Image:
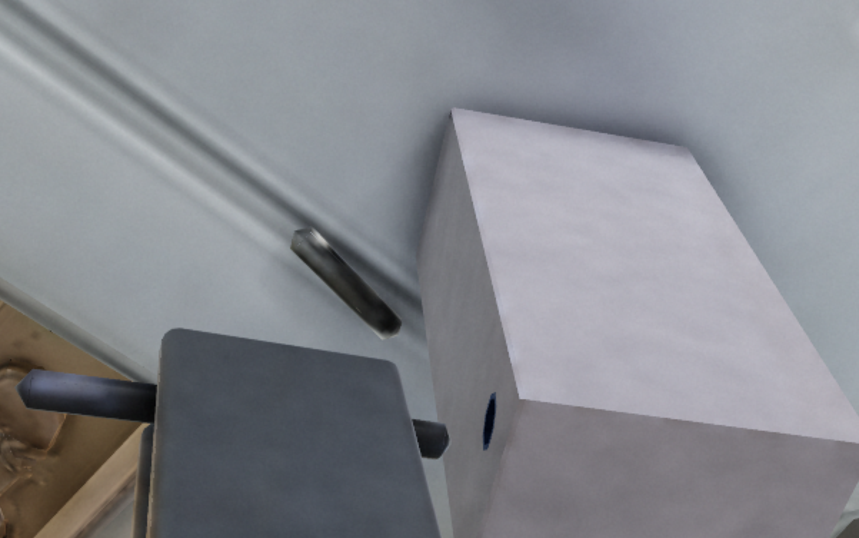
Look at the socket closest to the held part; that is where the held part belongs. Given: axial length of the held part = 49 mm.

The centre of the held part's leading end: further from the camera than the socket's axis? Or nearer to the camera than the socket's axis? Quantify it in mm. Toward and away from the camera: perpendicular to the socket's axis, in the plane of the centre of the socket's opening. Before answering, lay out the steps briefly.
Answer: Leading end at [452, 443], socket at [489, 421]
Gap along the axis ≈ 5.9 mm
Pushed straight in, it lands at [501, 449]
Its miss has a component of 15.3 px nearer to the camera
Scale that way ≈ 2.05 px/mm
Offset = 15.3 / 2.05 = 7.5 mm
Answer: 7.5 mm nearer
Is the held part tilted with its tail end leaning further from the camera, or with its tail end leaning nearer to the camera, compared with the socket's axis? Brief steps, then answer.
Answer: If it were straight, the held part would be seen about 78° from end-on
It's seen about 71° from end-on
Its tail end leans 78 - 71 = 7° nearer to the camera, so its leading end points further from the camera
Answer: Nearer
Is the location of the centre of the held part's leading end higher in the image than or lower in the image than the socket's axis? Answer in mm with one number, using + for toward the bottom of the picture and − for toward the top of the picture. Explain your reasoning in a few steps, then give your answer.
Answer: Leading end at [452, 443], socket at [489, 421]
Gap along the axis ≈ 5.9 mm
Pushed straight in, it lands at [501, 449]
Its miss has a component of 25.8 px toward the bottom of the picture
Scale that way ≈ 8.42 px/mm
Offset = 25.8 / 8.42 = 3.1 mm
Answer: 3.1
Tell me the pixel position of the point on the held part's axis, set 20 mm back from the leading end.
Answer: [283, 421]
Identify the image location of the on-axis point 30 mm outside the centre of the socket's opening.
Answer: [245, 390]
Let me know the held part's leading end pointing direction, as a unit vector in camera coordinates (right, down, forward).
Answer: [0.95, 0.16, 0.27]
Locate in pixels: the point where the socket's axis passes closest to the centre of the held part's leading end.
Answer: [443, 415]
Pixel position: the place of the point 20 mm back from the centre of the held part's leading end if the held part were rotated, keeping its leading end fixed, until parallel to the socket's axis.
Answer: [280, 421]
